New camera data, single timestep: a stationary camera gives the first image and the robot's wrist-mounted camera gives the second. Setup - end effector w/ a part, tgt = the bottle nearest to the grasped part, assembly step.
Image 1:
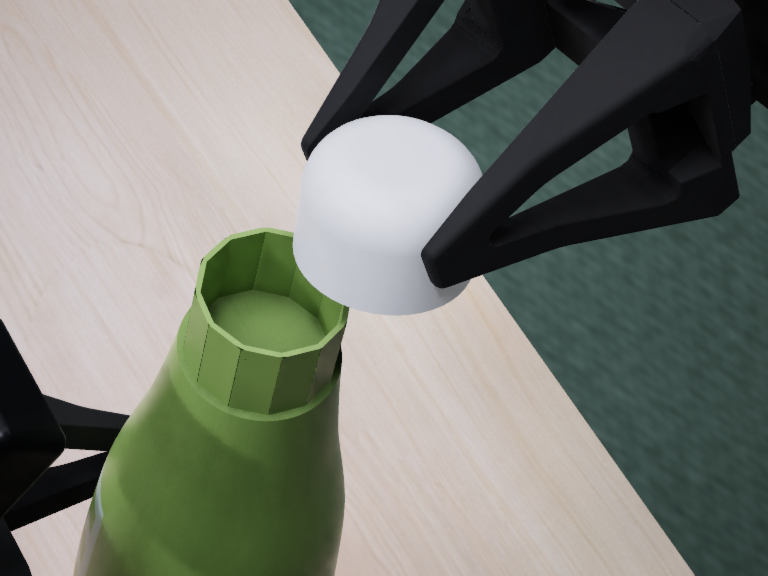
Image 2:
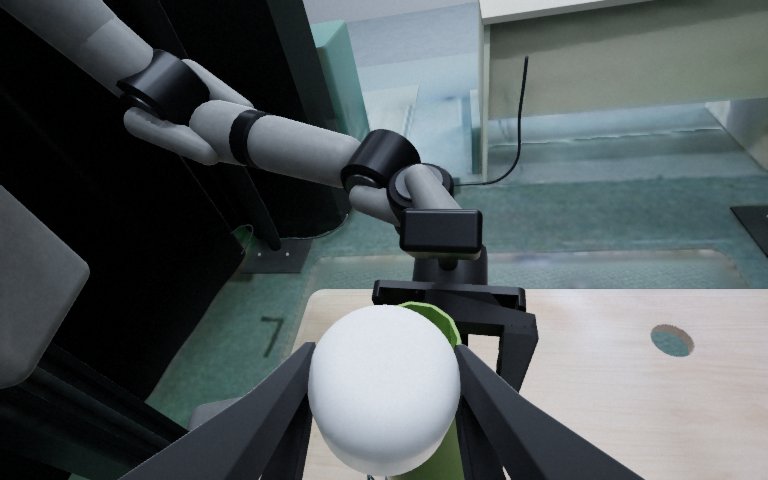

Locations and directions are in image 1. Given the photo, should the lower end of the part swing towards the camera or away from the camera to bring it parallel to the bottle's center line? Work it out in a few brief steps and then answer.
Lower end at [383, 253]
30 mm back along its center line: [399, 155]
If it were straight, that would be at [407, 175]
The difference has a component of 19.4 px away from the camera
At about 3.38 px/mm, that's 19.4 / 3.38 = 5.7 mm
Its rear end leans asin(5.7 / 30) = 11° that way, so its lower end points towards the camera
Answer: Away

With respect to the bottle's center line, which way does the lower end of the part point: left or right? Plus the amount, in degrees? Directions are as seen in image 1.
5° right

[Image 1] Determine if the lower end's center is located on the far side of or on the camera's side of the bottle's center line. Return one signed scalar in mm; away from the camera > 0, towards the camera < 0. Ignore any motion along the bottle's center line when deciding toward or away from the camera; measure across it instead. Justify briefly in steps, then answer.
Image 1: lower end at [383, 253], bottle at [274, 290]
Image 2: lower end at [383, 398], bottle at [411, 341]
Let g be the gap along the axis, d the offset away from image 1's camera, and s the offset to the right in image 1
s ≈ 22.6 mm
In image 1 it looks 15.0 mm out along the axis: 0.59 g + 0.8 d - 0.02 s = 15.0
In image 2 it looks -15.1 mm out along the axis: 0.5 g - 0.75 d - 0.43 s = -15.1
Solving: g = 8.6 mm, d = 12.9 mm
Answer: 12.9
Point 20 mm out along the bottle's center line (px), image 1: [286, 240]
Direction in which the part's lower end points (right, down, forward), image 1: [-0.12, 0.74, 0.67]
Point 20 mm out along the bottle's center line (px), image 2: [404, 312]
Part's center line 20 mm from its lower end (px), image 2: [384, 375]
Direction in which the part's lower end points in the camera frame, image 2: [-0.02, 0.64, 0.77]
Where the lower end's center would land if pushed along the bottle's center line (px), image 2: [387, 408]
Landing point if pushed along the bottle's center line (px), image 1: [377, 274]

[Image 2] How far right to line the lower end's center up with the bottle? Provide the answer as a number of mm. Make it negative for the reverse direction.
15.2

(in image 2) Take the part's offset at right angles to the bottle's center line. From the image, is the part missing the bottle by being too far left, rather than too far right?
Yes
